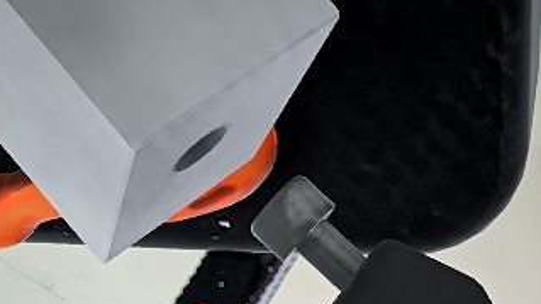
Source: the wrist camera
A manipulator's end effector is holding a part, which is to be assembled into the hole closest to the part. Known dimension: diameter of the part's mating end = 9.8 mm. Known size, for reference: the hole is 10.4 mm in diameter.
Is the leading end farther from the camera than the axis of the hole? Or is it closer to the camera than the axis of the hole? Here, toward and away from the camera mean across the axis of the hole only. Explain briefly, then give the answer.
Leading end at (274, 201), hole at (200, 149)
Gap along the axis ≈ 14.5 mm
Pushed straight in, it lands at (200, 113)
Its miss has a component of 27.6 px closer to the camera
Scale that way ≈ 1.71 px/mm
Offset = 27.6 / 1.71 = 16.1 mm
Answer: Closer
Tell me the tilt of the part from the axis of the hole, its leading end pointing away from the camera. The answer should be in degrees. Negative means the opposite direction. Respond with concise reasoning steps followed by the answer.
If it were straight, the part would be seen about 84° from end-on
It's seen about 83° from end-on
Its back end leans 84 - 83 = 1° closer to the camera, so its leading end points farther from the camera
Answer: 1
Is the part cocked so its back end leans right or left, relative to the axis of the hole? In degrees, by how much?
Right, 7°
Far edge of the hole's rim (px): (205, 154)
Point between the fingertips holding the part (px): (410, 297)
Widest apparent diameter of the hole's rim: 69 px
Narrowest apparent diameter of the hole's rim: 15 px
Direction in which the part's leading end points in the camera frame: [-0.73, -0.68, 0.01]
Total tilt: 7°
